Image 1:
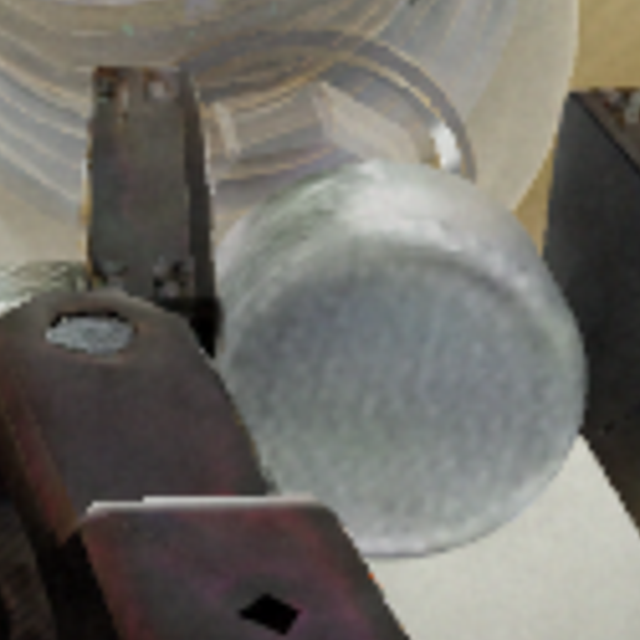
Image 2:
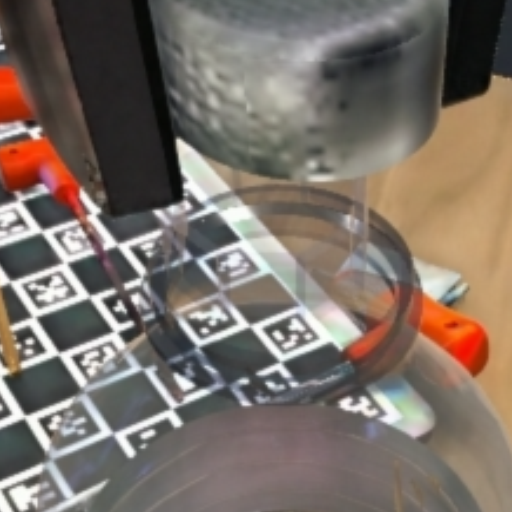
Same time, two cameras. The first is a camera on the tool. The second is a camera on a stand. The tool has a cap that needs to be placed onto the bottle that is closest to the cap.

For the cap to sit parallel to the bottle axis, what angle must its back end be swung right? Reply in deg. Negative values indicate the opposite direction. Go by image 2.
-1

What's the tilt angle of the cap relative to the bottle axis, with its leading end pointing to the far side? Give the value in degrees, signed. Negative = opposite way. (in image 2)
1

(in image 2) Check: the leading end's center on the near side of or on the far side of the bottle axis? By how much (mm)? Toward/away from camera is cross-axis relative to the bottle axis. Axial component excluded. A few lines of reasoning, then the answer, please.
Image 2: leading end at (297, 89), bottle at (264, 193)
Image 1: leading end at (372, 326), bottle at (301, 252)
Let g be the gap along the axis, d the offset away from image 2's camera, and s the offset to the right in image 2
s ≈ 3.3 mm
In image 2 it looks 9.0 mm out along the axis: 0.8 g + 0.61 d - 0.01 s = 9.0
In image 1 it looks 6.3 mm out along the axis: 0.49 g - 0.59 d + 0.64 s = 6.3
Solving: g = 10.2 mm, d = 1.4 mm
So: far side, 1.4 mm

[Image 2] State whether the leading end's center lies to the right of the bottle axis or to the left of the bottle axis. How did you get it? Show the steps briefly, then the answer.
Leading end at (297, 89), bottle at (264, 193)
Gap along the axis ≈ 10.2 mm
Pushed straight on, it lands at (298, 184)
Its miss has a component of 33.8 px right
Scale that way ≈ 10.24 px/mm
Offset = 33.8 / 10.24 = 3.3 mm
So: right

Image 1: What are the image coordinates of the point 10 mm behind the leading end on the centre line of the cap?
(398, 405)

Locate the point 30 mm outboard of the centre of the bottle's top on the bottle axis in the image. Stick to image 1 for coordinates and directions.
(369, 480)

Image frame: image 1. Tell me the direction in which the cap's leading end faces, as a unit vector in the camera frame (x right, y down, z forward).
[-0.03, -0.38, 0.93]

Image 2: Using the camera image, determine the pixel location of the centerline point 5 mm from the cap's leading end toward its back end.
(298, 37)

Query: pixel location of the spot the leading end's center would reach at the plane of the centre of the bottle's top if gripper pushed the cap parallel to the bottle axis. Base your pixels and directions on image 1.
(348, 257)
